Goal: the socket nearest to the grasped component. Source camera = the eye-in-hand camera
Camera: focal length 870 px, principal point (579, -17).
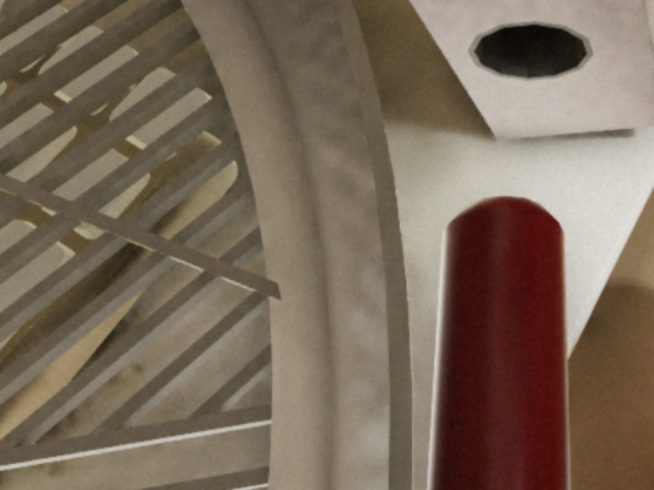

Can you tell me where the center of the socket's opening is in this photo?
(531, 52)

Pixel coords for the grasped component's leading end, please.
(504, 211)

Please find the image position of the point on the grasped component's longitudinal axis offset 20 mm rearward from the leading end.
(502, 330)

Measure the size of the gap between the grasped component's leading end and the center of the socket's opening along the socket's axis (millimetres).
30.5 mm

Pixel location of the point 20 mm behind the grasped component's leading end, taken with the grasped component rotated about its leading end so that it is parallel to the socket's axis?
(501, 332)

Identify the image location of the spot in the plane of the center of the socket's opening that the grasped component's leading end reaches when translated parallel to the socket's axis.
(507, 56)

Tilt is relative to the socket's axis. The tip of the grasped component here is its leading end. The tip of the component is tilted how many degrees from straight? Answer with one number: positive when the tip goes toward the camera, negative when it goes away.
-3°

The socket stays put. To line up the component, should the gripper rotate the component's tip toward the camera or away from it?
Rotate the tip 3° toward the camera.
